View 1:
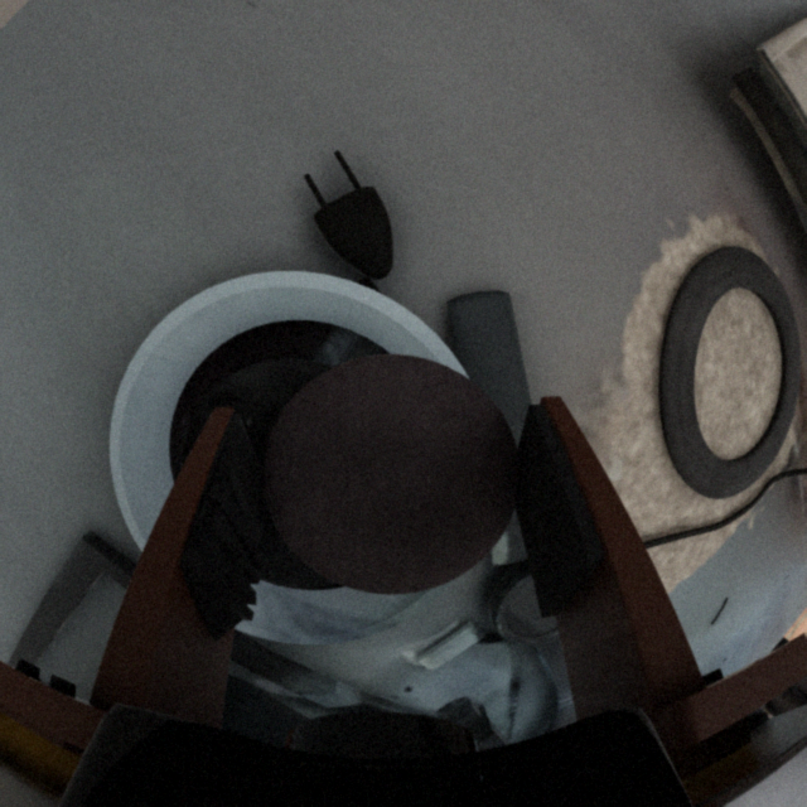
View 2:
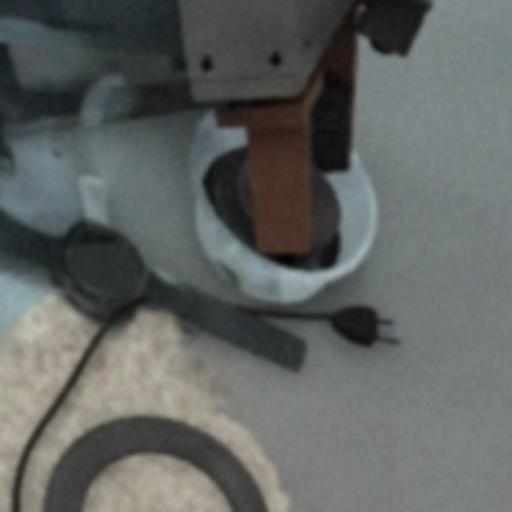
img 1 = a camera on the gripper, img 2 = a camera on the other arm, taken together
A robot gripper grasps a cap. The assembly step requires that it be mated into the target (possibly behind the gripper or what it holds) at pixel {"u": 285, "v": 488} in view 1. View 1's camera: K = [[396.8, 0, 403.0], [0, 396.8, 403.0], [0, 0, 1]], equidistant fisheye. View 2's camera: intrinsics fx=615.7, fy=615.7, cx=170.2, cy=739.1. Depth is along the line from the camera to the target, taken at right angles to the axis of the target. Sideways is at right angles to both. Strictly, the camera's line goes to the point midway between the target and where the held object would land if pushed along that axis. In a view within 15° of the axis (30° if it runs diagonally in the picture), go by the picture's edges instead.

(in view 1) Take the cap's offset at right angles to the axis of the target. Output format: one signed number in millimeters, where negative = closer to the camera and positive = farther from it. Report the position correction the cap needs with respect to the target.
12.5

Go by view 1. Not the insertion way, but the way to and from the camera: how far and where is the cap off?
12.5 mm too close to the camera

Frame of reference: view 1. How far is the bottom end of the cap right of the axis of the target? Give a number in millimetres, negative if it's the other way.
25.2

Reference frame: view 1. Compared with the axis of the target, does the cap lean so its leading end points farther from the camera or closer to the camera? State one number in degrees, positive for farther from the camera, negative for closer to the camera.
-1

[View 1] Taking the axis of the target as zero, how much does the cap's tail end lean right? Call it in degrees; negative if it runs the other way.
-4

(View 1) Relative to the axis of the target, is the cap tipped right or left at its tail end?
left
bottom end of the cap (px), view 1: (391, 482)
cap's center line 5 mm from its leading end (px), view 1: (391, 490)
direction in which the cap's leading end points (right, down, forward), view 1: [-0.03, -0.17, 0.99]
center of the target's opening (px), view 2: (287, 186)
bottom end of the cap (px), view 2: (288, 204)
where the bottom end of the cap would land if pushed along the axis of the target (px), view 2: (278, 226)
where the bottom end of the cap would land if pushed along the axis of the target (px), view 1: (388, 465)
